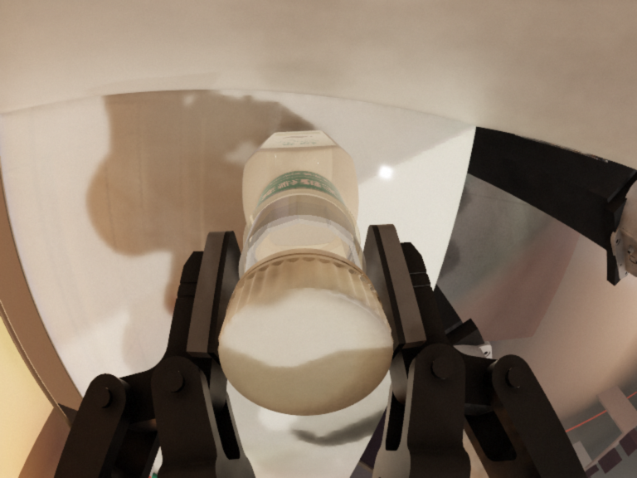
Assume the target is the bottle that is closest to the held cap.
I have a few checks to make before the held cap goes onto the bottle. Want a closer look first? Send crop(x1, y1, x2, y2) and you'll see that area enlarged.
crop(210, 180, 440, 410)
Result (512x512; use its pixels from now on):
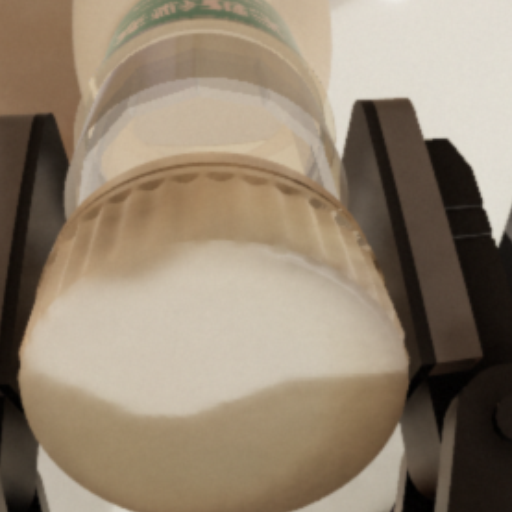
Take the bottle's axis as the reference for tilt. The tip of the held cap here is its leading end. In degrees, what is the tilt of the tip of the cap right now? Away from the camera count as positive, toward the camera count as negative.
+5°
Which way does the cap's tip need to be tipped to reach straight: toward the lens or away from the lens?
Toward the lens, by 5°.
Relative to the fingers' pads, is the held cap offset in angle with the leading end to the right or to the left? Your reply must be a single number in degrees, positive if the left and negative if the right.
0
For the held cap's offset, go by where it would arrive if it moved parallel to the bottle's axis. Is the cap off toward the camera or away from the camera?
away from the camera
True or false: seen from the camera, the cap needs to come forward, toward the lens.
True
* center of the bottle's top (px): (207, 210)
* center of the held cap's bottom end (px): (212, 306)
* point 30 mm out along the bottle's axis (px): (213, 366)
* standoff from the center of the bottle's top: 13.4 mm
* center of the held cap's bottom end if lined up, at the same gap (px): (209, 268)
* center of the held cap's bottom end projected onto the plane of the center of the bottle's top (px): (209, 246)
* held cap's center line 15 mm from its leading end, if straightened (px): (216, 395)
